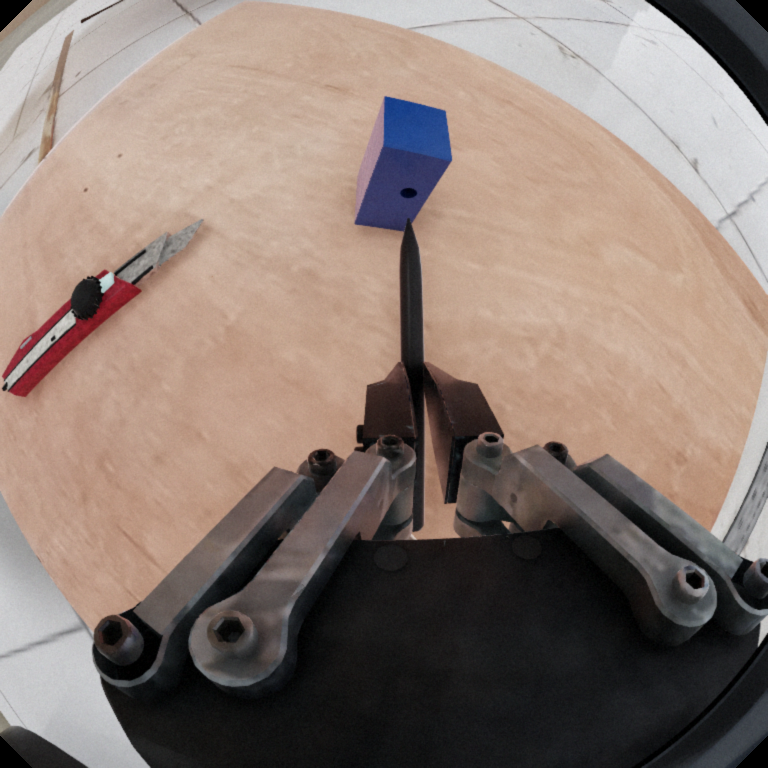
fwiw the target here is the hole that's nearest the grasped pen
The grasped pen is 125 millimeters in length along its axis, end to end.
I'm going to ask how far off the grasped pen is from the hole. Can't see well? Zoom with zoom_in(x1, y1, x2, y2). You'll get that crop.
zoom_in(340, 140, 480, 280)
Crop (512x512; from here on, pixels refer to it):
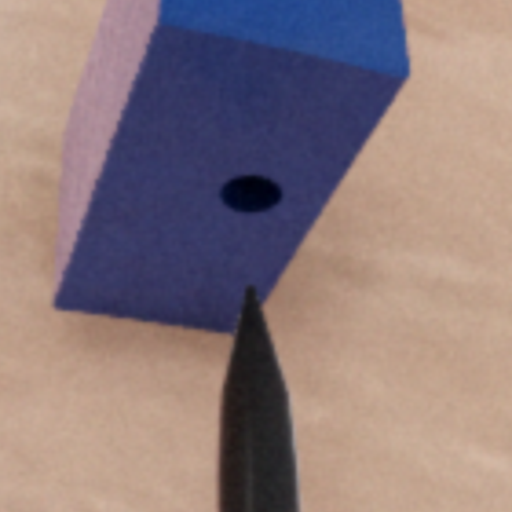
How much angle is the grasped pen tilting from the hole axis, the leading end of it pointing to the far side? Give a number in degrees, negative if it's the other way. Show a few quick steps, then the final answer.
If it were straight, the grasped pen would be seen about 55° from end-on
It's seen about 62° from end-on
Its rear end leans 62 - 55 = 7° to the far side, so its leading end points to the near side
Answer: -7
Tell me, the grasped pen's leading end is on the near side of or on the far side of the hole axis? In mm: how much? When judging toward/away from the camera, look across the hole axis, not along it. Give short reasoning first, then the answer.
Leading end at [250, 286], hole at [250, 194]
Gap along the axis ≈ 15.2 mm
Pushed straight in, it lands at [248, 185]
Its miss has a component of 9.3 px to the near side
Scale that way ≈ 5.08 px/mm
Offset = 9.3 / 5.08 = 1.8 mm
Answer: Near side, 1.8 mm
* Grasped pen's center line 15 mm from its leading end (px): [254, 405]
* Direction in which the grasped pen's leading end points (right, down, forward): [-0.01, -1.00, 0.03]
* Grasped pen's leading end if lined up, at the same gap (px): [253, 295]
